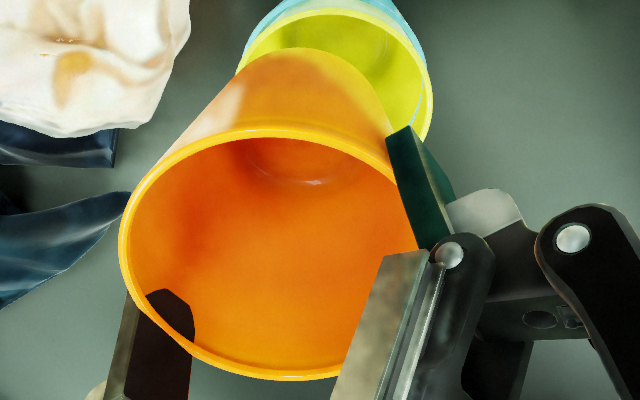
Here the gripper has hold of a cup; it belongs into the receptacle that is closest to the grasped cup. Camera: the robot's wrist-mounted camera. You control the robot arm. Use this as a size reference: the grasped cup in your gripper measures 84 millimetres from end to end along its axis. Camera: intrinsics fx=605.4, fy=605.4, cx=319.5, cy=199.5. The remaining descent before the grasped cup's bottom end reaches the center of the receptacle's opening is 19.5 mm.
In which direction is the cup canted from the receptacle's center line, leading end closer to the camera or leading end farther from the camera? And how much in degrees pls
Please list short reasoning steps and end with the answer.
If it were straight, the cup would be seen about 27° from end-on
It's seen about 26° from end-on
Its rear end leans 27 - 26 = 1° closer to the camera, so its leading end points farther from the camera
Final answer: 1 degree farther
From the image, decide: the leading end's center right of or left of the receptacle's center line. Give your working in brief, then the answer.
Leading end at [302, 120], receptacle at [331, 109]
Gap along the axis ≈ 19.5 mm
Pushed straight in, it lands at [306, 98]
Its miss has a component of 25.8 px left
Scale that way ≈ 2.6 px/mm
Offset = 25.8 / 2.6 = 9.9 mm
Final answer: left
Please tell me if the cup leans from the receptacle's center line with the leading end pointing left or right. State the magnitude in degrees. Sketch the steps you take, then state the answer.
Leading end at [302, 120]
50 mm back along its center line: [290, 197]
If it were straight, that would be at [286, 198]
The difference has a component of 4.1 px right
At about 3.48 px/mm, that's 4.1 / 3.48 = 1.2 mm
Its rear end leans asin(1.2 / 50) = 1° that way, so its leading end points left
Final answer: 1 degree left
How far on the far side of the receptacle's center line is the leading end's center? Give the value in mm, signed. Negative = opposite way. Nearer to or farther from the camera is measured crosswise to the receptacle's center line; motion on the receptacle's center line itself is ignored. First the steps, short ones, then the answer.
Leading end at [302, 120], receptacle at [331, 109]
Gap along the axis ≈ 19.5 mm
Pushed straight in, it lands at [306, 98]
Its miss has a component of 7.6 px closer to the camera
Scale that way ≈ 2.39 px/mm
Offset = 7.6 / 2.39 = 3.2 mm
Final answer: -3.2
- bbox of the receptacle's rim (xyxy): [237, 15, 426, 189]
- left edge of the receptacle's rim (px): [236, 94]
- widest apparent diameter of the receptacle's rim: 190 px
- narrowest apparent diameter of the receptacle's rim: 174 px
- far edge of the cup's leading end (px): [293, 181]
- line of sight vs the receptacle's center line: 25 degrees
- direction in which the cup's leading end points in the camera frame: [0.04, -0.55, 0.84]
